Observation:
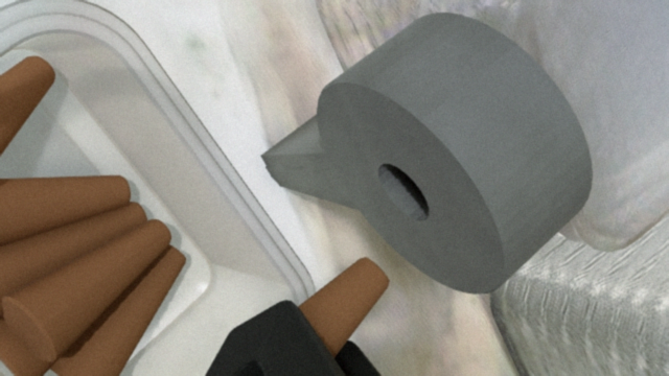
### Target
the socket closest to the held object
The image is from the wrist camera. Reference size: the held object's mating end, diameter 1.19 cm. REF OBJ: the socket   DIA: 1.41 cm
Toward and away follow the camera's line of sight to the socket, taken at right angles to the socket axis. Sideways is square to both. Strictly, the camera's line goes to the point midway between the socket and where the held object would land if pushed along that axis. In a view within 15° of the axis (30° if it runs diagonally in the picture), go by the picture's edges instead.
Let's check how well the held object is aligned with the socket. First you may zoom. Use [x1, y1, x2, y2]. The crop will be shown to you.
[260, 90, 520, 350]
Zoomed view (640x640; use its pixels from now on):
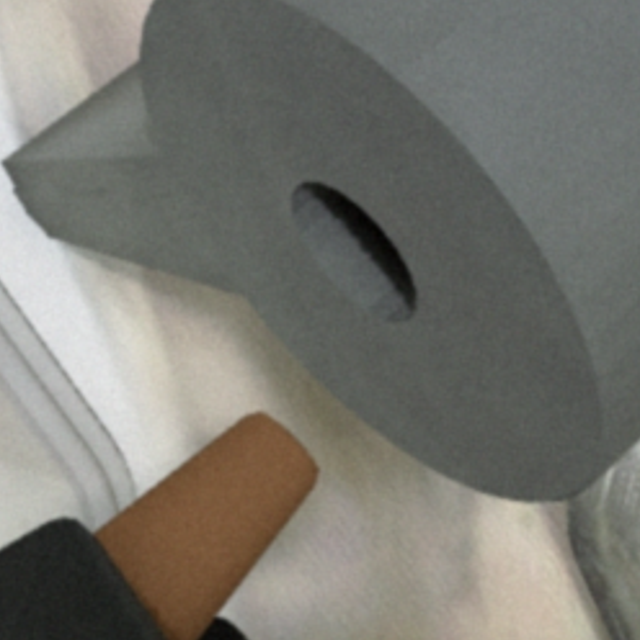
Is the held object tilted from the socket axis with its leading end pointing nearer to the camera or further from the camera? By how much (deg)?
12° nearer
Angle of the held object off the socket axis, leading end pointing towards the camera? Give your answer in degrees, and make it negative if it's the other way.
12
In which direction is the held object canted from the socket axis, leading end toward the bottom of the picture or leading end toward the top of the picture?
Up
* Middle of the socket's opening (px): (352, 252)
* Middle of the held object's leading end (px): (292, 438)
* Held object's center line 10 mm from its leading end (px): (202, 528)
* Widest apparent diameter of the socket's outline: 175 px
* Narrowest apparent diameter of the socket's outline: 71 px
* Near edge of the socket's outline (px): (380, 226)
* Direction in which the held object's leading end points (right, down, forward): [0.71, -0.69, 0.16]
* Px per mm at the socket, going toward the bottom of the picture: 12.3
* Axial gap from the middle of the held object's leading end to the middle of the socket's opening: 14 mm
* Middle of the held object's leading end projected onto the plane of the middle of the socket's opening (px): (413, 333)
